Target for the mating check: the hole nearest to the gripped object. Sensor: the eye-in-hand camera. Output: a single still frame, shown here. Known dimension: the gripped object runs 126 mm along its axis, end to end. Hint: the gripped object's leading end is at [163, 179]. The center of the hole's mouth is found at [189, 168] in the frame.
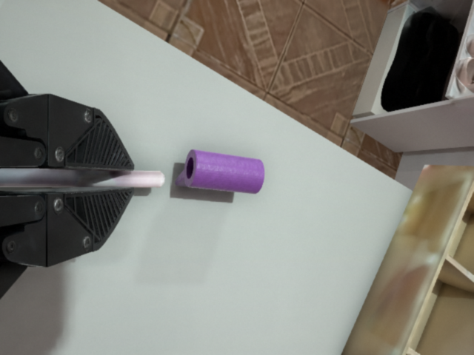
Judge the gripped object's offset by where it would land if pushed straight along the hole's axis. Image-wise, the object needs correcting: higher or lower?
Higher

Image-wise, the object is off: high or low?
Low

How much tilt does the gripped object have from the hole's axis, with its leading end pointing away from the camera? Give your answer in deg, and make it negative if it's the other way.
+0.5

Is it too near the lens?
No

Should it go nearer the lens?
Yes

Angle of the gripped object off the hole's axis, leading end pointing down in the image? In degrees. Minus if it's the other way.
-5.5

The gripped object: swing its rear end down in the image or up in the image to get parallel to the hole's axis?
Up
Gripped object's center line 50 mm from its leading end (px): [63, 178]
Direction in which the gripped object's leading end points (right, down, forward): [0.90, 0.01, 0.43]
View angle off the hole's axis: 72.3°
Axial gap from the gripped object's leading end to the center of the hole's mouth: 12.9 mm
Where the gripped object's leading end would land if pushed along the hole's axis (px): [186, 181]
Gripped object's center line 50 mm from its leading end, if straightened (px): [64, 168]
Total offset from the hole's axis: 8.9 mm
